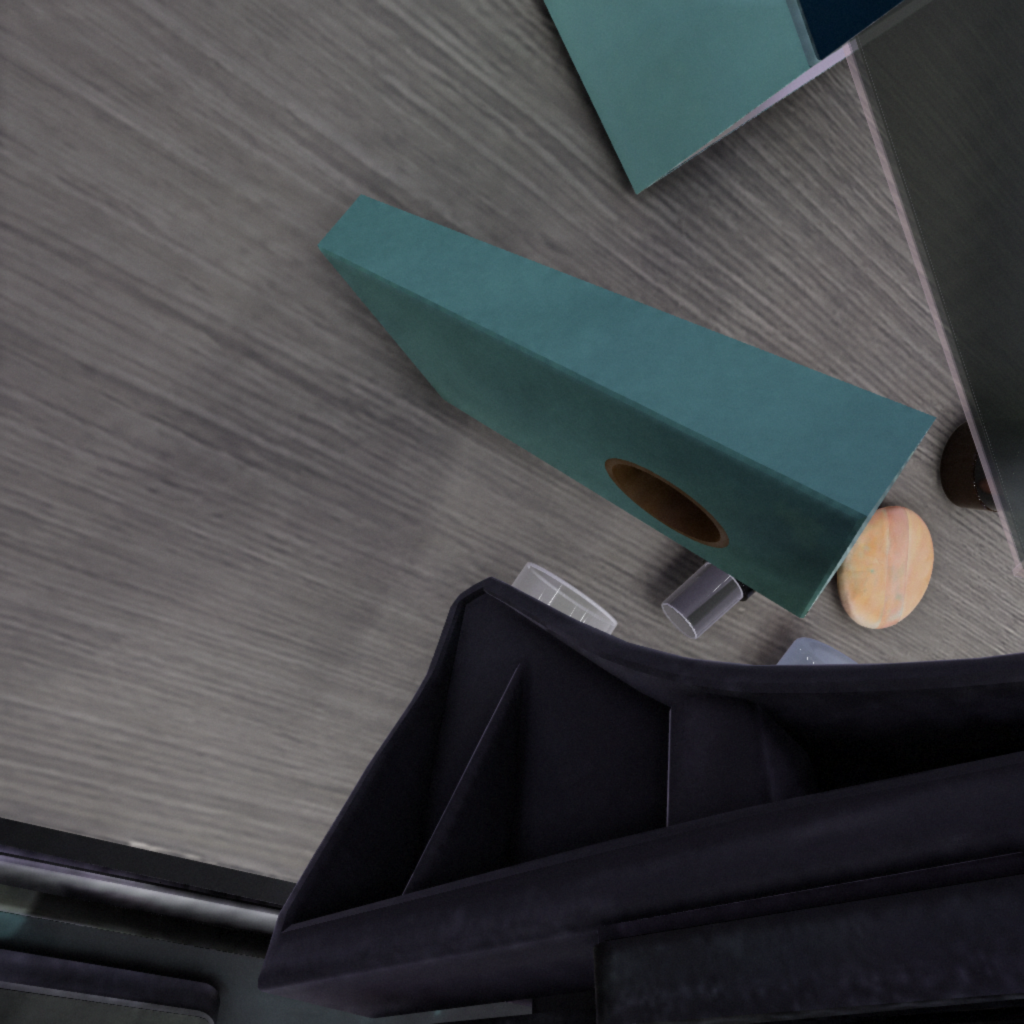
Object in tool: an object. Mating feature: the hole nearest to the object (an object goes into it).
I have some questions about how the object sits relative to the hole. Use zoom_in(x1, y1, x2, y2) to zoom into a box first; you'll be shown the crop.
zoom_in(430, 370, 750, 690)
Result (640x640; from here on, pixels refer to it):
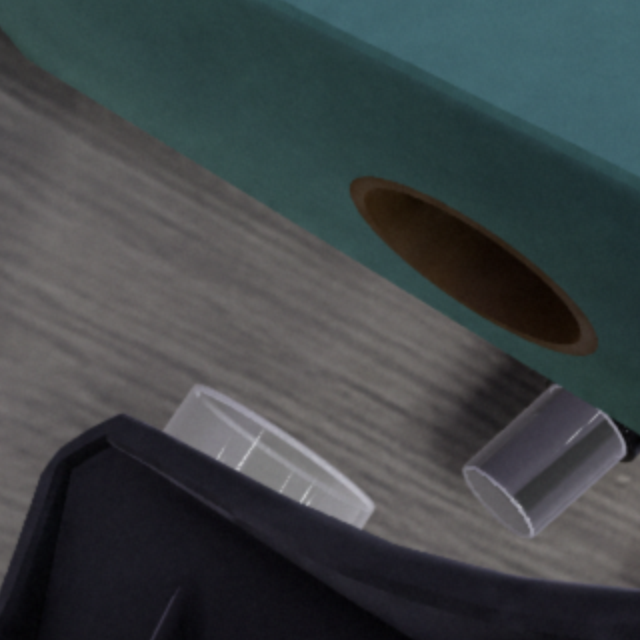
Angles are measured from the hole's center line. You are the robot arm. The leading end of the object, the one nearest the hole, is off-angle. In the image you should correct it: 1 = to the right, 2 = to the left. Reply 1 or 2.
1
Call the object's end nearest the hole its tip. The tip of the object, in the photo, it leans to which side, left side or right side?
left
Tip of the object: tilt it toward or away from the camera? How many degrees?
Toward, 4°
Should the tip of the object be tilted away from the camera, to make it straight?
No
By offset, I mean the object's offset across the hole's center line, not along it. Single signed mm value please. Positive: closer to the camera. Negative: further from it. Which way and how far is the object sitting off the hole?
-9.0
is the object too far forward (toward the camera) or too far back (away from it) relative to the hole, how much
too far back, 9.0 mm
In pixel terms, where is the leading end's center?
[283, 445]
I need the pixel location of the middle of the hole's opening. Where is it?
[467, 267]
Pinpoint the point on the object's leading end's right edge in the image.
[375, 507]
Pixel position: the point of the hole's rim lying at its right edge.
[575, 343]
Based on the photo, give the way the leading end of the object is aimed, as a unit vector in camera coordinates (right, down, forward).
[0.57, -0.80, 0.16]
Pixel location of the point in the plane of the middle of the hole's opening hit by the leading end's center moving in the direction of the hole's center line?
[422, 259]
